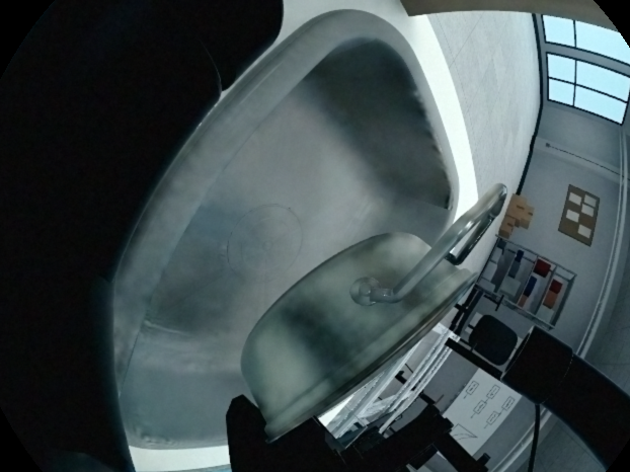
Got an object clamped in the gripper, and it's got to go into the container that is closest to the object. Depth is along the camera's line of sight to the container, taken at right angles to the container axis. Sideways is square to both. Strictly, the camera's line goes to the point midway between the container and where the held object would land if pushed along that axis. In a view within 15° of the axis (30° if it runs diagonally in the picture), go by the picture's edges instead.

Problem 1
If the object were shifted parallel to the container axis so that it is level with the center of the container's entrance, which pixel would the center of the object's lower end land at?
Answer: (317, 296)
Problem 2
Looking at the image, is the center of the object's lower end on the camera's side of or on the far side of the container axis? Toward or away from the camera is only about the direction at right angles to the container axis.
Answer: camera's side
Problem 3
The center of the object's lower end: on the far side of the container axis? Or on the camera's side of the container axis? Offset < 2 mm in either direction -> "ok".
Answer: camera's side
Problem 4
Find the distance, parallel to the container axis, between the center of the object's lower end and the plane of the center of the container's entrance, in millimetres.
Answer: 11.4 mm
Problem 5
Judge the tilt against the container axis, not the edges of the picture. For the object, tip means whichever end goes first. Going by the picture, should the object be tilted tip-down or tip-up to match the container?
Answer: tip-down
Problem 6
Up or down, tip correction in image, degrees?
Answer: Down 10°
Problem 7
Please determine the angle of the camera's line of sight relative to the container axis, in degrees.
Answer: 57
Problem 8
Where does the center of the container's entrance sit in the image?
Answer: (331, 308)
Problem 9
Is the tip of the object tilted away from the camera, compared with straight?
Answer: No
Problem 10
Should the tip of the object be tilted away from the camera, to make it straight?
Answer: Yes
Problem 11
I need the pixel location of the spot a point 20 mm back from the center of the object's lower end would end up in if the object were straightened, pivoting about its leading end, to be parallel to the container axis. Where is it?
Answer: (368, 339)
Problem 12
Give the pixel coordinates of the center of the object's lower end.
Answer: (334, 310)
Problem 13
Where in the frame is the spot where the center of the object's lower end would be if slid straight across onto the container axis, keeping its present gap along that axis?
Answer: (346, 322)
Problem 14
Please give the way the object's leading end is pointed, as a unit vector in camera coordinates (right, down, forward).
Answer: [-0.57, -0.63, 0.53]
